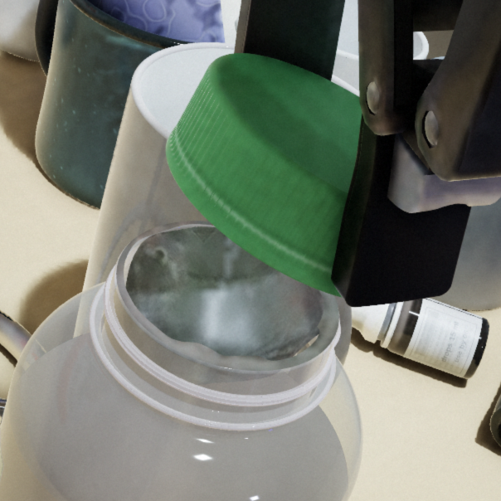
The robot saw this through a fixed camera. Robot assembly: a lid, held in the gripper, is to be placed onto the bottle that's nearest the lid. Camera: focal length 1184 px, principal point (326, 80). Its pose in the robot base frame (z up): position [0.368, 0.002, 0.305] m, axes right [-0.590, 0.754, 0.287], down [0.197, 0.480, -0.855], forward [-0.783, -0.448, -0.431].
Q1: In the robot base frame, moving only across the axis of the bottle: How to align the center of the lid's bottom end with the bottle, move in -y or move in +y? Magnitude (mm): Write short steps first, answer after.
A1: Move right ≈ -7.5 mm, along [-0.50, 0.86, 0.00]
Move away from the camera ≈ -1.5 mm, along [-0.86, -0.50, 0.00]
y: -7.5 × 0.86 + -1.5 × -0.5 = -5.7 mm
Answer: -y, 5.7 mm
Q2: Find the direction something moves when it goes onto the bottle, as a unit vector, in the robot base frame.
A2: [0.00, 0.00, -1.00]
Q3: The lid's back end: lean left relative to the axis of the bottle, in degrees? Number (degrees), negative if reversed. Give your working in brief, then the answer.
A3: Leading end at (295, 208)
10 mm back along its center line: (319, 168)
If it were straight, that would be at (308, 167)
The difference has a component of 10.2 px right
At about 5.0 px/mm, that's 10.2 / 5.0 = 2.0 mm
Its back end leans asin(2.0 / 10) = 12° that way, so its leading end points left
Answer: -12
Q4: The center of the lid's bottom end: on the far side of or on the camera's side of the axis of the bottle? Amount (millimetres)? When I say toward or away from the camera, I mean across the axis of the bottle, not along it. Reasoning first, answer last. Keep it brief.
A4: Leading end at (295, 208), bottle at (229, 290)
Gap along the axis ≈ 23.3 mm
Pushed straight on, it lands at (264, 297)
Its miss has a component of 4.4 px away from the camera
Scale that way ≈ 2.87 px/mm
Offset = 4.4 / 2.87 = 1.5 mm
Answer: far side, 1.5 mm
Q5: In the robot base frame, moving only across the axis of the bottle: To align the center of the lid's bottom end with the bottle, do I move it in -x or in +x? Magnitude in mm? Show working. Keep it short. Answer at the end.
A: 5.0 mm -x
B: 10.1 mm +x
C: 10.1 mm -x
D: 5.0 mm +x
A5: Move right ≈ -7.5 mm, along [-0.50, 0.86, 0.00]
Move away from the camera ≈ -1.5 mm, along [-0.86, -0.50, 0.00]
x: -7.5 × -0.5 + -1.5 × -0.86 = 5.0 mm
Answer: D
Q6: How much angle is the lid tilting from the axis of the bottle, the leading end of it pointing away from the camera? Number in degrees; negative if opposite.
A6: -8
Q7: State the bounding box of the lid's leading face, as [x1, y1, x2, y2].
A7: [164, 123, 419, 304]
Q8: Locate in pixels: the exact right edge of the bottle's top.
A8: (340, 326)
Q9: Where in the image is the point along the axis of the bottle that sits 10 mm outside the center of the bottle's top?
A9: (241, 252)
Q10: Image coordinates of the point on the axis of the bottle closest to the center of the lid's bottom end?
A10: (258, 200)
